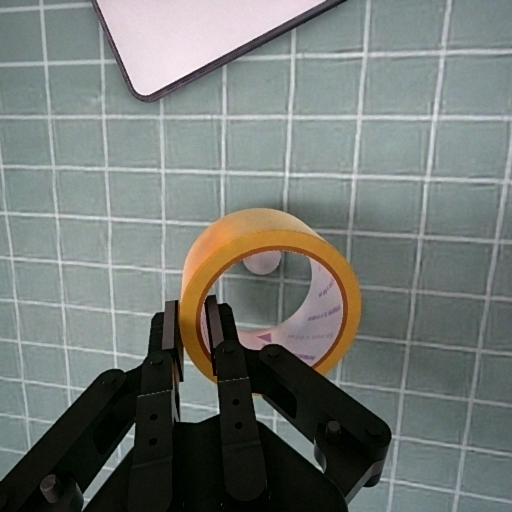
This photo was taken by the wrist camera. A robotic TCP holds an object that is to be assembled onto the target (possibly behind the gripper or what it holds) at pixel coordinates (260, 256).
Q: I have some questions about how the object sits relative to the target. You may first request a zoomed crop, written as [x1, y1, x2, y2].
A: [140, 160, 400, 420]
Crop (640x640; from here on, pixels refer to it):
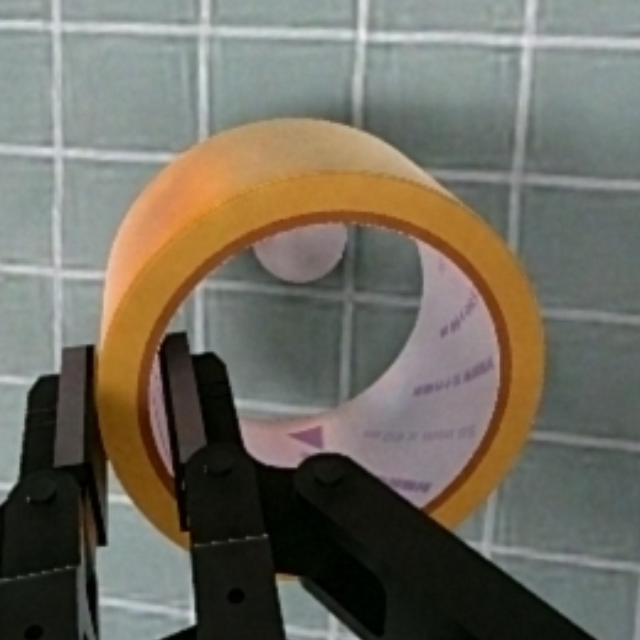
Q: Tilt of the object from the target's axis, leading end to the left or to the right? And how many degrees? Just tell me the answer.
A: left, 19°
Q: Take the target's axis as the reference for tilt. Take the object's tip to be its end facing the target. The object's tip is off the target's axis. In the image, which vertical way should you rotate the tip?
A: Down
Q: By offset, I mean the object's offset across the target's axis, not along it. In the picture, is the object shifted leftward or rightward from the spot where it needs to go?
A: It's shifted rightward.
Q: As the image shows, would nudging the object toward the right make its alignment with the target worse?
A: Yes
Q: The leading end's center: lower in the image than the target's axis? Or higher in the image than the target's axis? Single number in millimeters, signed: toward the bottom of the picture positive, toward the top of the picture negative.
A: +9.6
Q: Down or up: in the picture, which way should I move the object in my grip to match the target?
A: up
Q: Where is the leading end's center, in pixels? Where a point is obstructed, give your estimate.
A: (287, 295)
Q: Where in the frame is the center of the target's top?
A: (296, 236)
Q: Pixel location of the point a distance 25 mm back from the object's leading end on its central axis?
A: (304, 334)
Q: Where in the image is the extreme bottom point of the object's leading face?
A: (284, 452)
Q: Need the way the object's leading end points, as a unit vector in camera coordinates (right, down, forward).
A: [-0.16, -0.31, 0.94]
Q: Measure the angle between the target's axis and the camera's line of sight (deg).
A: 14°
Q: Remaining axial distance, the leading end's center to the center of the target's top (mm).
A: Unclear when looking along the axis: probably 15 to 43 mm. A side view would help.
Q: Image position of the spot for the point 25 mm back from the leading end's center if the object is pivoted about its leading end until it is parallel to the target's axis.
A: (269, 321)
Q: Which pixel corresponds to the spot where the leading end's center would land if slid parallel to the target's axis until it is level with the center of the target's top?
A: (307, 268)
